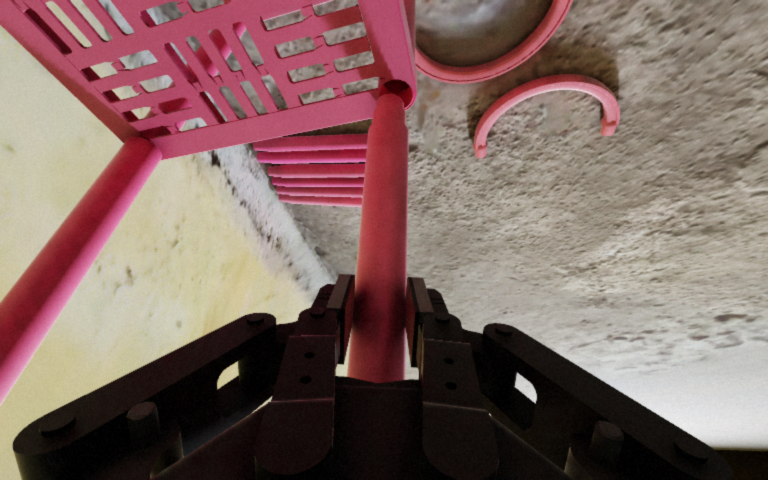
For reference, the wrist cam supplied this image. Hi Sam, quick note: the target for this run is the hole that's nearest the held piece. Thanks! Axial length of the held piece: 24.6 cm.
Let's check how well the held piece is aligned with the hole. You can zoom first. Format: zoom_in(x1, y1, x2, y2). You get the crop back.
zoom_in(300, 50, 440, 190)
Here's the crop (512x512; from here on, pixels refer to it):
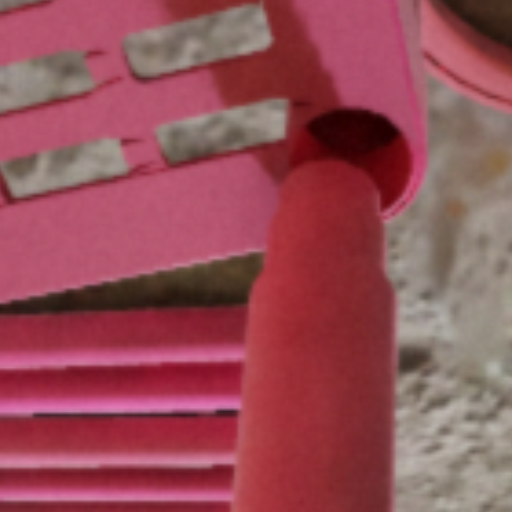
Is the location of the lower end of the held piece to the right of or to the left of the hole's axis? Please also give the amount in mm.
left, 3.5 mm
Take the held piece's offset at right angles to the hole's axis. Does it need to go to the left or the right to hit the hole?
right
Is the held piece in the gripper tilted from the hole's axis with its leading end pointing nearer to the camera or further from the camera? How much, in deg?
nearer, 9 deg
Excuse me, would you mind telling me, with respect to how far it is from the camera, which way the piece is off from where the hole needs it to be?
Too far from the camera
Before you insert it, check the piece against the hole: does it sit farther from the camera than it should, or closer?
Farther
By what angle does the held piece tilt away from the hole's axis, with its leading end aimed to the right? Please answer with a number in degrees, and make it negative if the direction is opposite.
-1
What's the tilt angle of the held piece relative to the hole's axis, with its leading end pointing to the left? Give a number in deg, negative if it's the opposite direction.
1
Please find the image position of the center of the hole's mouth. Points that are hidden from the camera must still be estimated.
(351, 165)
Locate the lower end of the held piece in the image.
(328, 202)
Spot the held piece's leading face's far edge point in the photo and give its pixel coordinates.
(326, 242)
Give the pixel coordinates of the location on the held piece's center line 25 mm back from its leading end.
(323, 307)
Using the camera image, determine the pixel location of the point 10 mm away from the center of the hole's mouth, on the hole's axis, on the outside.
(349, 198)
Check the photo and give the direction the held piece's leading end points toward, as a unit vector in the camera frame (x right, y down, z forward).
[0.04, -0.88, 0.47]
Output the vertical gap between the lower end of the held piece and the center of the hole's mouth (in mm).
3.8 mm
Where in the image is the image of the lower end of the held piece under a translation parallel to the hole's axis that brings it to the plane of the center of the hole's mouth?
(329, 189)
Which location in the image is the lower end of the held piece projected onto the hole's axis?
(350, 177)
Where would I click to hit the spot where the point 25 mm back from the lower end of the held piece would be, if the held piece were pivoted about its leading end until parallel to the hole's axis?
(322, 289)
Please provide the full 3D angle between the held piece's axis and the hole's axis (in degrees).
9 deg
